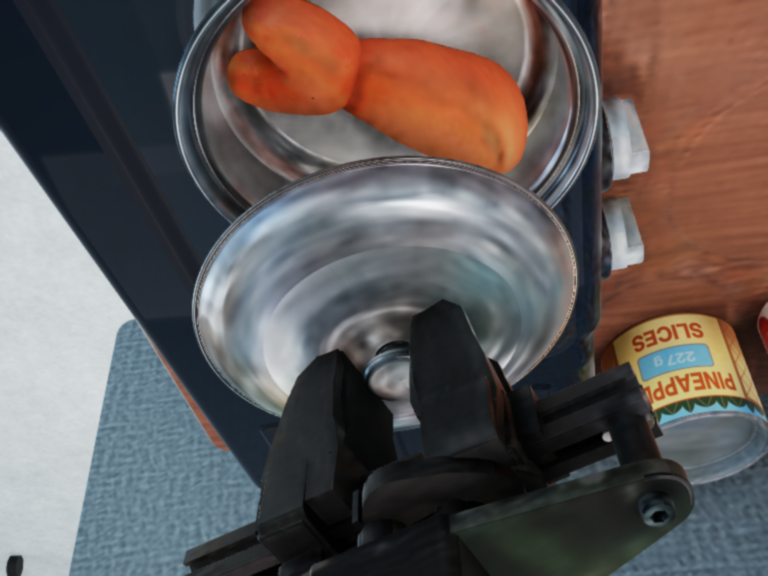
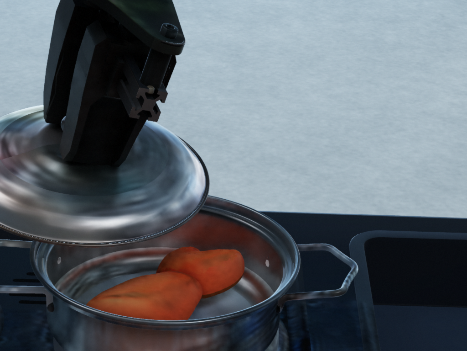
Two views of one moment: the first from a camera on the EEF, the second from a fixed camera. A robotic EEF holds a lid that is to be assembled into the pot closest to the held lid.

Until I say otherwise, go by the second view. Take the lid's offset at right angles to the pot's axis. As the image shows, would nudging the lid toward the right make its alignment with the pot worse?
No
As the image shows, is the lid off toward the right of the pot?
No
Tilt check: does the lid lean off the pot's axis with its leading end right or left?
left
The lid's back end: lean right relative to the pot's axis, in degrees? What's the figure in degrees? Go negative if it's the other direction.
4
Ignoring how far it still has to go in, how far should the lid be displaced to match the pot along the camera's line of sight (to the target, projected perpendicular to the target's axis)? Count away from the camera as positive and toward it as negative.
-9.7 mm
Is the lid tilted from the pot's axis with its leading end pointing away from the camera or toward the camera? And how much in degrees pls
away, 6°
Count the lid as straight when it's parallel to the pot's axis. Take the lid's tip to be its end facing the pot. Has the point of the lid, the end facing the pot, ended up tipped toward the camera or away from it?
Away from it
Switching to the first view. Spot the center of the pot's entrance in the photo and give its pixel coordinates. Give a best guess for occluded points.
(387, 136)
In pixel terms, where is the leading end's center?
(388, 308)
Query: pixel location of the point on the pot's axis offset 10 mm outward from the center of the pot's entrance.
(389, 164)
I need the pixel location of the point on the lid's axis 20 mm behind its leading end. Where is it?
(398, 370)
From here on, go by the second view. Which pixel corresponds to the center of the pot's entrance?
(166, 251)
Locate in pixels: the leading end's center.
(81, 175)
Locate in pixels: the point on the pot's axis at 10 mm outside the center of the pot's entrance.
(166, 227)
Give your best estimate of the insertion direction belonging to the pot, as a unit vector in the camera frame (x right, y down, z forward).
[-0.04, 0.90, 0.44]
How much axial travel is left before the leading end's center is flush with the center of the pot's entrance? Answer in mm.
26.5 mm
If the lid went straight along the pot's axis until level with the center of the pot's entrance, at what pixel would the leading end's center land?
(82, 238)
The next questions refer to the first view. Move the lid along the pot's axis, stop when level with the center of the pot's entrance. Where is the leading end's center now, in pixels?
(383, 231)
